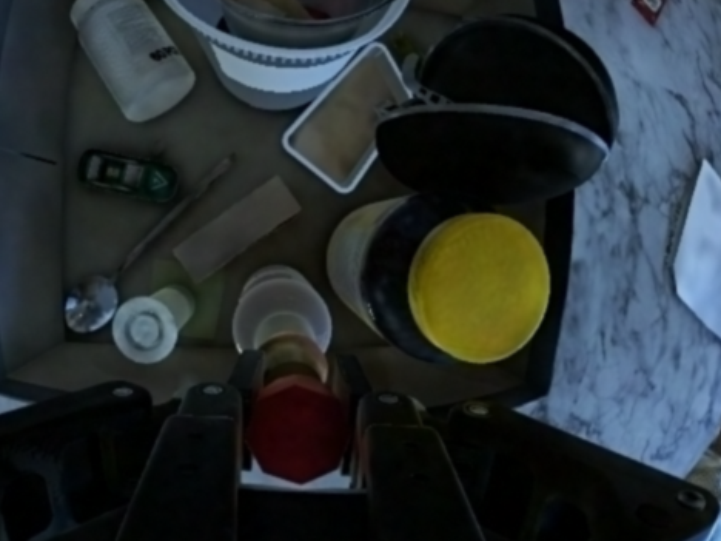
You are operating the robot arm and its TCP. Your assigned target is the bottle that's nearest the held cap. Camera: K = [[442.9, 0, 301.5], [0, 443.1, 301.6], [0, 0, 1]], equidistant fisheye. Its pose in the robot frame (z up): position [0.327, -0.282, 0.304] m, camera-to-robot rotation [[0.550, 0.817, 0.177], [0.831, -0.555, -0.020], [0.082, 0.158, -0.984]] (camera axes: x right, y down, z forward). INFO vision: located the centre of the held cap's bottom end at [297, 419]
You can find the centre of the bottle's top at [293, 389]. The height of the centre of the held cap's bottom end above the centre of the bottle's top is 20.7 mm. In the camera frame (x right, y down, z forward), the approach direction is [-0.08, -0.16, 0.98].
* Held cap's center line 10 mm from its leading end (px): [298, 430]
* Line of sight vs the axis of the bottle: 20.8°
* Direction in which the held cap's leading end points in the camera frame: [-0.02, -0.01, 1.00]
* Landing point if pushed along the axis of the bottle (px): [292, 391]
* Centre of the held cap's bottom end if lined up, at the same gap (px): [298, 417]
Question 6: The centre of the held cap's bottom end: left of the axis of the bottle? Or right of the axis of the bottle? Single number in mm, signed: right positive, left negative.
0
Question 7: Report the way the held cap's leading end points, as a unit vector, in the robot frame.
[0.16, -0.03, -0.99]
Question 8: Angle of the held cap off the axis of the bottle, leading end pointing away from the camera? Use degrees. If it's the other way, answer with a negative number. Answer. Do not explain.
9.1
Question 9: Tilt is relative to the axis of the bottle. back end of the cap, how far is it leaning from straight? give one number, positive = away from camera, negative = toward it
-9.1°
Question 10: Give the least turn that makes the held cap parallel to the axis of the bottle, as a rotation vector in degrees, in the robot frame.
[2, 9, 0]
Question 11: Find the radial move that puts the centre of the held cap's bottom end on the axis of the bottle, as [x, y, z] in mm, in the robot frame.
[-0.3, 0.3, 0.0]
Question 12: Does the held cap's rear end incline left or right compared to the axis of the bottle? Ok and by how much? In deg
2.0° left
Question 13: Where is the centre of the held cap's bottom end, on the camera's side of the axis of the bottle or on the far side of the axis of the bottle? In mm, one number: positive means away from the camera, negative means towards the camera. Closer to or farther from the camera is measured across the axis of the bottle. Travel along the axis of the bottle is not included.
0
